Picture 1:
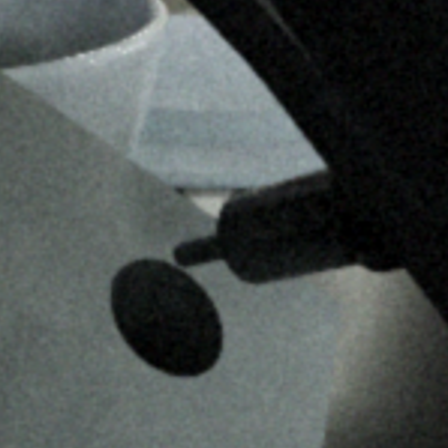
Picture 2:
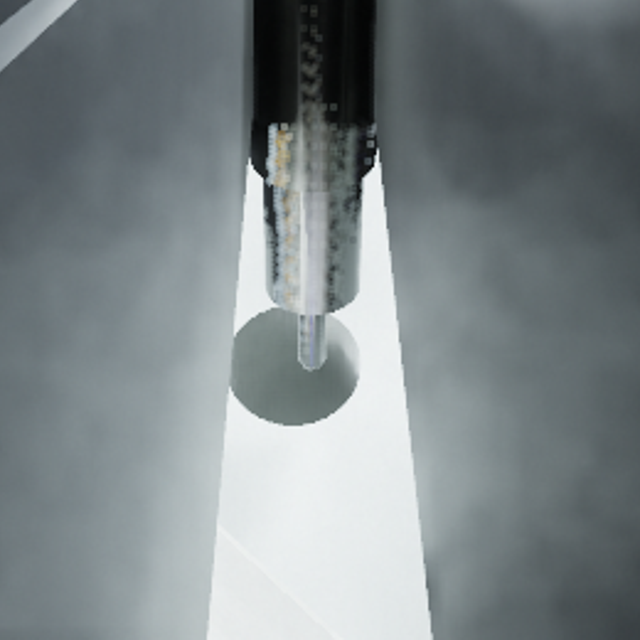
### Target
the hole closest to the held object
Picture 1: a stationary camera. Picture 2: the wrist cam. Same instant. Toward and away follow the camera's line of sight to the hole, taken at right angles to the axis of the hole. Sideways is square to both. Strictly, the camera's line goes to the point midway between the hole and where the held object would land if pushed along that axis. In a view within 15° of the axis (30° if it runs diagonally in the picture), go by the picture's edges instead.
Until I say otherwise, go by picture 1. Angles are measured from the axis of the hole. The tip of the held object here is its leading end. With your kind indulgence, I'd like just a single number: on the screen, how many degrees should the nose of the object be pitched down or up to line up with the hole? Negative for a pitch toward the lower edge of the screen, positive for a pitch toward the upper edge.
-18°

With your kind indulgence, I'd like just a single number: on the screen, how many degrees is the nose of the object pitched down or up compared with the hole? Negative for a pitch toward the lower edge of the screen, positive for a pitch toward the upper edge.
+18°

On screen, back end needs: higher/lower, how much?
Higher, 18°

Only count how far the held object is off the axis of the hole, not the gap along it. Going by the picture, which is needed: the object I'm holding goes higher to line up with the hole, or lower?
lower
